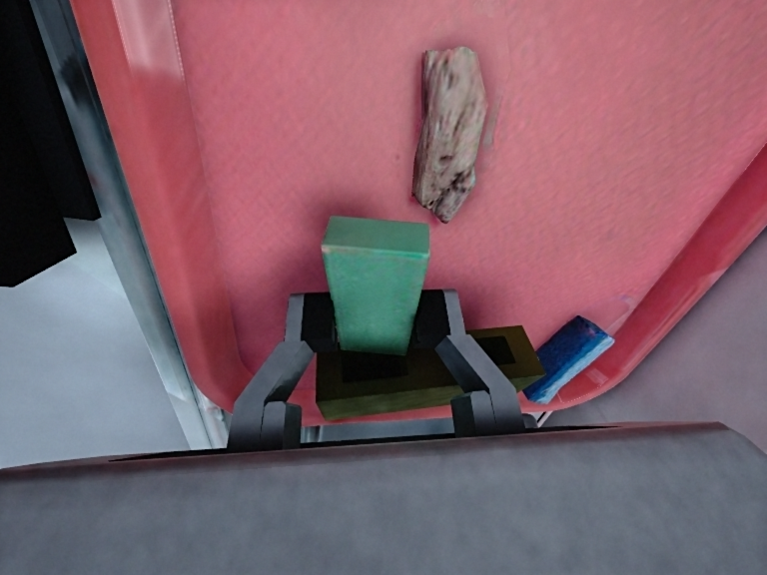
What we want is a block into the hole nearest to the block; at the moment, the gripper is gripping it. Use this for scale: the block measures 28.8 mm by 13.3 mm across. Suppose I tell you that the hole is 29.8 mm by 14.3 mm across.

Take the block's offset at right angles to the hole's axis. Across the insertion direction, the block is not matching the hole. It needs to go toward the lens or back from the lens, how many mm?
Toward the lens, 8 mm.
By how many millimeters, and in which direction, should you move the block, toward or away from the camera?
8 mm toward the camera
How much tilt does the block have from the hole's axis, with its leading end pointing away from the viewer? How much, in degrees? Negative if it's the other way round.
-1
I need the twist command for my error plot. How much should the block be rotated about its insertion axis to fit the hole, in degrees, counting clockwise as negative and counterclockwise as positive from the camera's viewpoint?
12°
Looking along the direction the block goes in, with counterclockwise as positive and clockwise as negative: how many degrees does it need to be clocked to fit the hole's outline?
12°
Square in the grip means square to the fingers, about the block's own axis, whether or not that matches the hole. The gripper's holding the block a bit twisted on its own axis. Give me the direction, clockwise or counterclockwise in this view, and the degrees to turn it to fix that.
Counterclockwise, 8°
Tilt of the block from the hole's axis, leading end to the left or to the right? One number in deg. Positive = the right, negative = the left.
+1
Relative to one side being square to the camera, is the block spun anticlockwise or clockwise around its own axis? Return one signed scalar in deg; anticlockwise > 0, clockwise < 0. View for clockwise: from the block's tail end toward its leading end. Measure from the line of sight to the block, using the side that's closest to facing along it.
-4
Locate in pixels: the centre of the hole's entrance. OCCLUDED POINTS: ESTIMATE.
(373, 363)
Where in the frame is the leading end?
(374, 339)
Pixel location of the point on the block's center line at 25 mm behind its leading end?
(375, 309)
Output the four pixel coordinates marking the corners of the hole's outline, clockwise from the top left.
(339, 351), (403, 345), (408, 375), (340, 383)
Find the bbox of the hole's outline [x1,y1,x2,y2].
[339, 345, 408, 383]
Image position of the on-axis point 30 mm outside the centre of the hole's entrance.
(376, 332)
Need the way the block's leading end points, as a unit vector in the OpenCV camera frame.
[-0.04, 0.62, 0.78]
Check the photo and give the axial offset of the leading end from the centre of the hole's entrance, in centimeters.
0.7 cm
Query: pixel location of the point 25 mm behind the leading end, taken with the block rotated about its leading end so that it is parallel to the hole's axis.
(377, 310)
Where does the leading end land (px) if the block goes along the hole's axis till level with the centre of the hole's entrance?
(374, 346)
